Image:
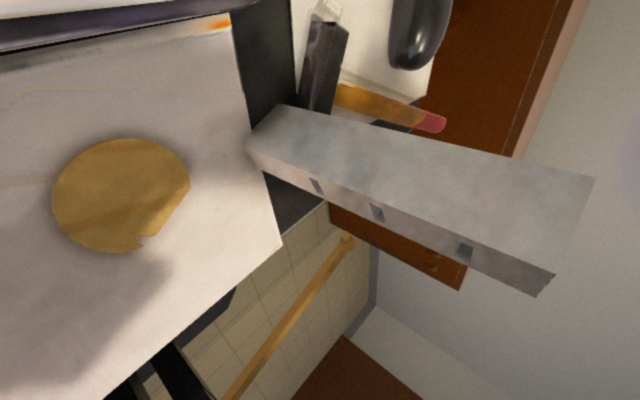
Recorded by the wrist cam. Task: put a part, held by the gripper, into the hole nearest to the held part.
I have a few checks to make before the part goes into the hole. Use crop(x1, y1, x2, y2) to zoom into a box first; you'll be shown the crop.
crop(250, 180, 410, 340)
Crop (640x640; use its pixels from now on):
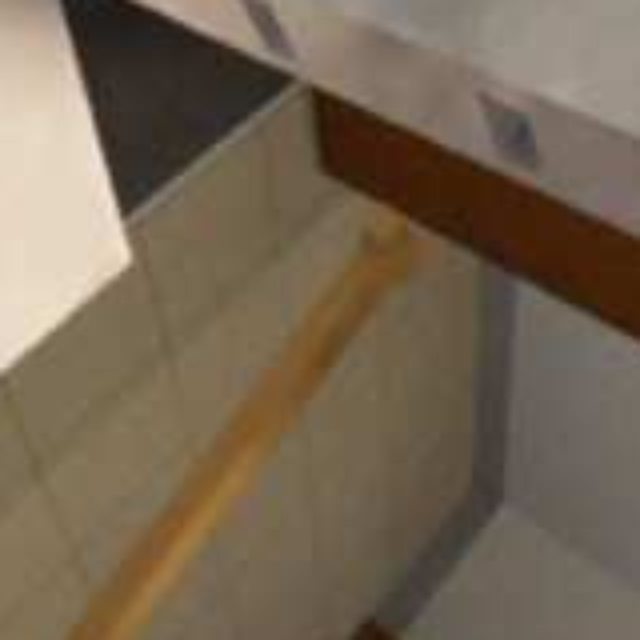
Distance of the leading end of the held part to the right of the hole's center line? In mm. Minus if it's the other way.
-3.2
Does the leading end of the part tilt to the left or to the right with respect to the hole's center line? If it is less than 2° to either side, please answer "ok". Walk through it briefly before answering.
Leading end at (406, 230)
30 mm back along its center line: (223, 474)
If it were straight, that would be at (228, 479)
The difference has a component of 7.0 px to the left
At about 10.64 px/mm, that's 7.0 / 10.64 = 0.7 mm
Its back end leans asin(0.7 / 30) = 1° that way, so its leading end points to the right
Answer: ok
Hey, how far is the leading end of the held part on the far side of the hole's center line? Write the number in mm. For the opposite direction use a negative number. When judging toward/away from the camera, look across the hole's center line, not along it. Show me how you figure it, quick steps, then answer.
Leading end at (406, 230), hole at (511, 135)
Gap along the axis ≈ 15.4 mm
Pushed straight in, it lands at (487, 116)
Its miss has a component of 2.2 px nearer to the camera
Scale that way ≈ 3.59 px/mm
Offset = 2.2 / 3.59 = 0.6 mm
Answer: -0.6
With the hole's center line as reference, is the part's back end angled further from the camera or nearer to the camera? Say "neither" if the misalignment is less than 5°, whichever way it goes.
neither
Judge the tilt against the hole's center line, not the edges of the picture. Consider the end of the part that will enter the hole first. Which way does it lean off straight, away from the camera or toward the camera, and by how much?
Toward the camera, 4°
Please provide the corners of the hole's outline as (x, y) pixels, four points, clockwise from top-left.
(476, 91), (525, 112), (543, 177), (498, 156)
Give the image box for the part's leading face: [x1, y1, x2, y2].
[382, 201, 429, 256]
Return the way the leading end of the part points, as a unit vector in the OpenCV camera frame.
[0.61, -0.75, 0.24]
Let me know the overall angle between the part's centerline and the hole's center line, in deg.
4
